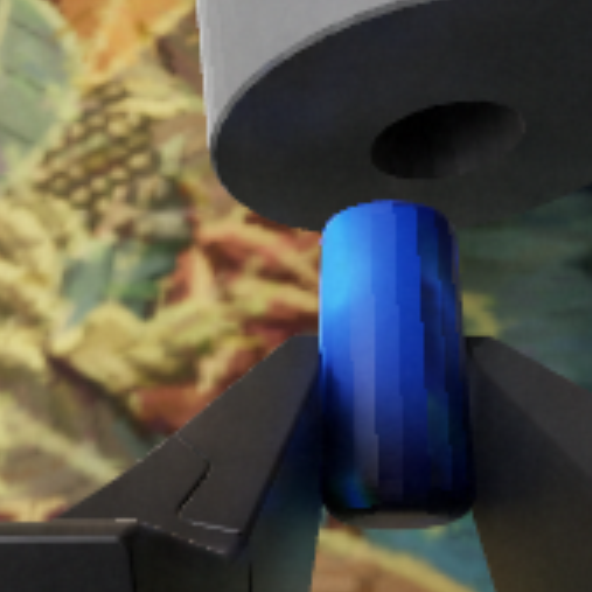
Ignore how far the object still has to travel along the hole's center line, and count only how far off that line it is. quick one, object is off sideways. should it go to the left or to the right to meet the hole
to the right

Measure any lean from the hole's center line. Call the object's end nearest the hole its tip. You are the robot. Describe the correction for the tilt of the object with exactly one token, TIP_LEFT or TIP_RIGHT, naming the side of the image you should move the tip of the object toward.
TIP_LEFT

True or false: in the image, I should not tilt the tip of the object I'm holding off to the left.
False

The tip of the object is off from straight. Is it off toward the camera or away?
away

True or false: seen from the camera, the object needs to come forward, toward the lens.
False

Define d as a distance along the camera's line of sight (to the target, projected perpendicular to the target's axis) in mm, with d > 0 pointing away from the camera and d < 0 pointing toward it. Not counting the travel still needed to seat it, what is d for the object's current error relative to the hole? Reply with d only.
-5.9
